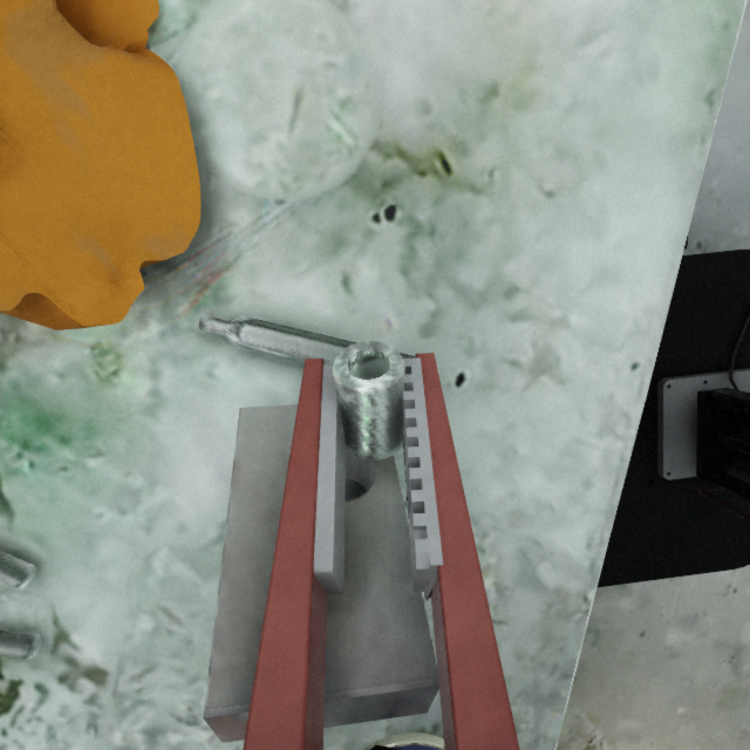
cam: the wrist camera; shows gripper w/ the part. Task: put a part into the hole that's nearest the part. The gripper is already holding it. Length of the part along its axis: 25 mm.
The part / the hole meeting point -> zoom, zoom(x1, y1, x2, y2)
zoom(280, 300, 530, 550)
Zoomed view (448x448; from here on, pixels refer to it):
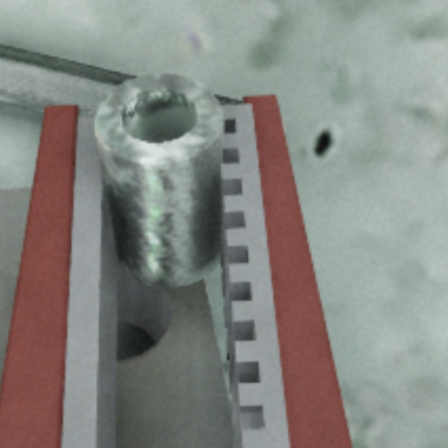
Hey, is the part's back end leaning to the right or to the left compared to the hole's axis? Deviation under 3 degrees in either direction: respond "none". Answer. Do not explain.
Left
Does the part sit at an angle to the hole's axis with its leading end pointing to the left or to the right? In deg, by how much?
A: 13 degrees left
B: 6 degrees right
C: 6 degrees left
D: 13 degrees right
B
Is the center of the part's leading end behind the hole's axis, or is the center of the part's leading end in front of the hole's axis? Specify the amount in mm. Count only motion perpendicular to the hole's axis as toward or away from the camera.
1 mm behind
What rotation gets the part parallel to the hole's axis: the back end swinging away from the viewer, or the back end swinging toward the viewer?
Away
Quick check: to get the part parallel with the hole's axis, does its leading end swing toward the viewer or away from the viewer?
Toward
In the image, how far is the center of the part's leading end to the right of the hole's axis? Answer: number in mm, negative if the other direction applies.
8
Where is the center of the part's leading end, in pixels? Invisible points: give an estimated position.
(169, 247)
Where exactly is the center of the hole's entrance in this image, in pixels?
(104, 309)
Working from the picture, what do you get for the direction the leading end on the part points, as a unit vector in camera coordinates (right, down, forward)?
[0.05, 0.66, 0.75]
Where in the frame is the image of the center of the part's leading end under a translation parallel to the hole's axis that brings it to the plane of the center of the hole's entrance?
(164, 306)
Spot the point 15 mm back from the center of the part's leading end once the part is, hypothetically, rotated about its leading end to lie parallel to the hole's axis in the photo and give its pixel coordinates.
(176, 163)
